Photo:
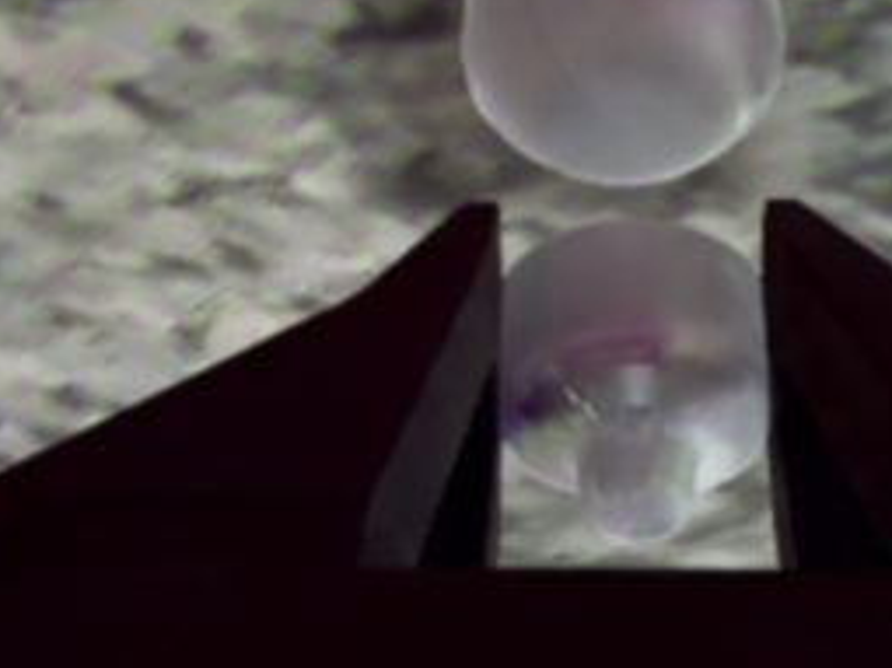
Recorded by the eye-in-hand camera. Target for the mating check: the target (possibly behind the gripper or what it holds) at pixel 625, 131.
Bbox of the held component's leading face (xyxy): [495, 213, 767, 378]
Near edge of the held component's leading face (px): [627, 212]

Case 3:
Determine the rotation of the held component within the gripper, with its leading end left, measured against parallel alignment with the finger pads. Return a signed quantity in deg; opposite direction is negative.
0
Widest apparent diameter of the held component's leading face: 272 px
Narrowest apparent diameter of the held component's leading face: 166 px
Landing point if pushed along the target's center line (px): [625, 143]
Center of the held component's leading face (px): [630, 299]

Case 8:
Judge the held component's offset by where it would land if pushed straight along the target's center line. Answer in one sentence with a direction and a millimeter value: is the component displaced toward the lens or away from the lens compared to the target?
It is displaced 1.7 mm away from the lens.
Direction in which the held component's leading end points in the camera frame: [0.03, -0.69, 0.72]
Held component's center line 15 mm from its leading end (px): [636, 453]
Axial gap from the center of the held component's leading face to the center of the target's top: 17.2 mm
